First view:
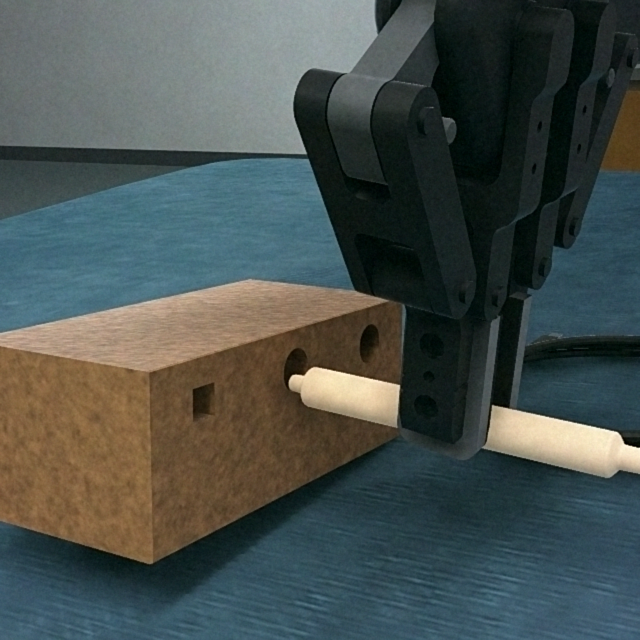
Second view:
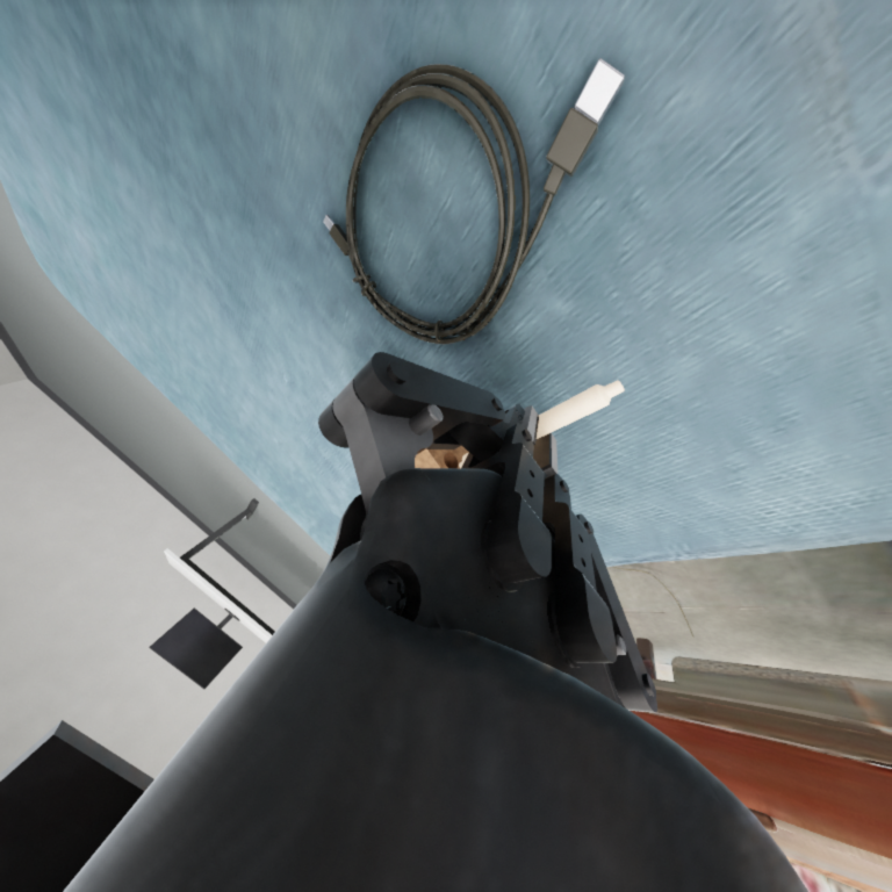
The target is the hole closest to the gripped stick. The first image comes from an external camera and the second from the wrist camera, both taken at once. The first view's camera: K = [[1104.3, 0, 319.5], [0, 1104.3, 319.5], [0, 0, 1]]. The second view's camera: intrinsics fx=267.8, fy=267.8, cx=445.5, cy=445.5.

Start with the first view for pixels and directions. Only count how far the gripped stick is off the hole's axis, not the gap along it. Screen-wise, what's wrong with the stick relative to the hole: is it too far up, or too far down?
It's too far down on the screen.
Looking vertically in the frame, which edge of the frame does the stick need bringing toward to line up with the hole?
The top edge
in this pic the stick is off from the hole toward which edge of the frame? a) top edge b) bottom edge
b
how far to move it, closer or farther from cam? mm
farther, 5.5 mm
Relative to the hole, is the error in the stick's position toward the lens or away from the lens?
Toward the lens
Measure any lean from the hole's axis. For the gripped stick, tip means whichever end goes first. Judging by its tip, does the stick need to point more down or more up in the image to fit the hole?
down
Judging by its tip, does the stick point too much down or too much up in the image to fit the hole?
up
